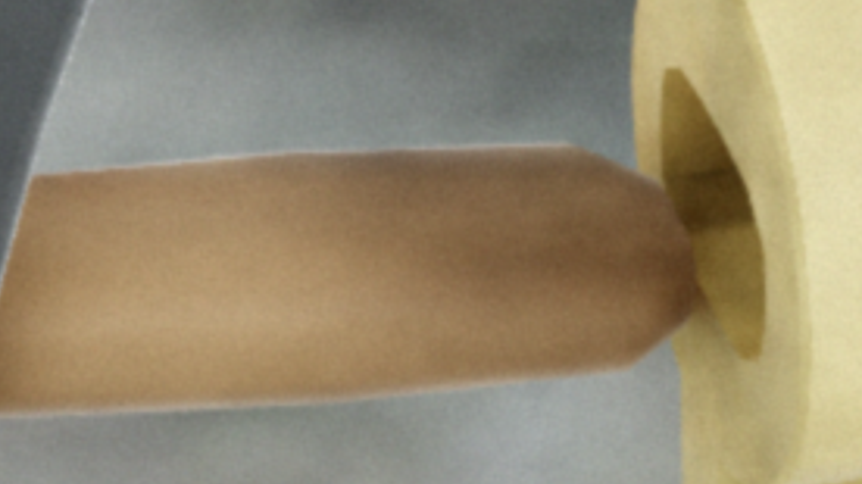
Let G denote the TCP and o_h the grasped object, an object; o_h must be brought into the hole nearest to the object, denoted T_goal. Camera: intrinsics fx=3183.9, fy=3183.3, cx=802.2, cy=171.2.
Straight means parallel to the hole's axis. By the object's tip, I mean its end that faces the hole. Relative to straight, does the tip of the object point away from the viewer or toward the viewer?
away
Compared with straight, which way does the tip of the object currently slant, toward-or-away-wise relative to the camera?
Away from the camera
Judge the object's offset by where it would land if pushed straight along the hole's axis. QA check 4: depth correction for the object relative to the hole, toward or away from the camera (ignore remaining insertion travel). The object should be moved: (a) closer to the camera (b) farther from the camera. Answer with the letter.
a
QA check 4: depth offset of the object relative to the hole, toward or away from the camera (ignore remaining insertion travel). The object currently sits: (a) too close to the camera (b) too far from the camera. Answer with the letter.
b
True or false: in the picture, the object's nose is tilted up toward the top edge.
False
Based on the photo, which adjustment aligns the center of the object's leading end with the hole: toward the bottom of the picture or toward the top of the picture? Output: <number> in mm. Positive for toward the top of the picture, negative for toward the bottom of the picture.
2
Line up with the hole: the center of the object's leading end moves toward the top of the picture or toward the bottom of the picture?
up
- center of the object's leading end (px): (667, 249)
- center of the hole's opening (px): (710, 212)
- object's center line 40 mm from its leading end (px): (159, 284)
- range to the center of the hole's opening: 24.0 cm
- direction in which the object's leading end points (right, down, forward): [0.93, -0.06, 0.36]
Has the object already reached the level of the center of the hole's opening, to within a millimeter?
yes
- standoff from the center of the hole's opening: 1 mm
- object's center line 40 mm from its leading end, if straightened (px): (158, 331)
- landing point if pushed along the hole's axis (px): (676, 247)
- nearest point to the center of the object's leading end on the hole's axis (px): (700, 213)
